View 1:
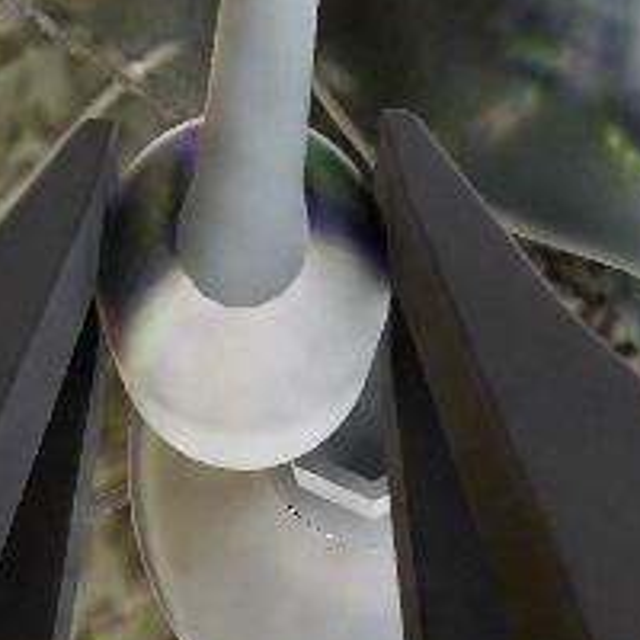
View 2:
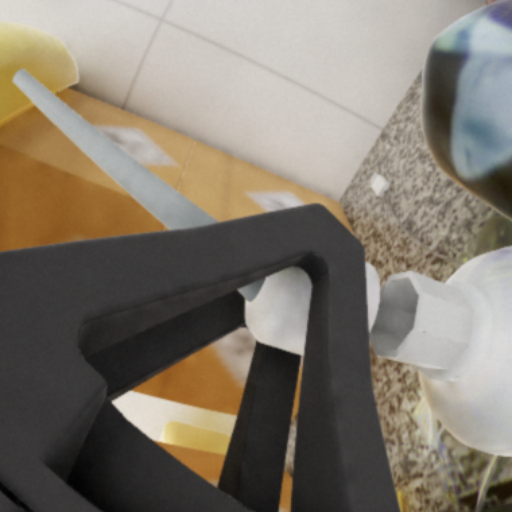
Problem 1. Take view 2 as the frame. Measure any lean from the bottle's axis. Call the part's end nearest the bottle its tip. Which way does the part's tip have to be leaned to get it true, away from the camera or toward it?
Toward
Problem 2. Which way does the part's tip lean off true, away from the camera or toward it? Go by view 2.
Away
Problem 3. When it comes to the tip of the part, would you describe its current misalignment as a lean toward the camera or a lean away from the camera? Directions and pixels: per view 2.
Away
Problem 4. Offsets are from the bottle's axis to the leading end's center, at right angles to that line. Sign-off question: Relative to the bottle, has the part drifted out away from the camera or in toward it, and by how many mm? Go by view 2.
Out away from the camera, 11.8 mm
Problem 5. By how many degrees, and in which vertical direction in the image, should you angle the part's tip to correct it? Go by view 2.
2.8° up
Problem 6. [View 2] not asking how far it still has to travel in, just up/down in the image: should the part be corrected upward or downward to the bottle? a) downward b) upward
b
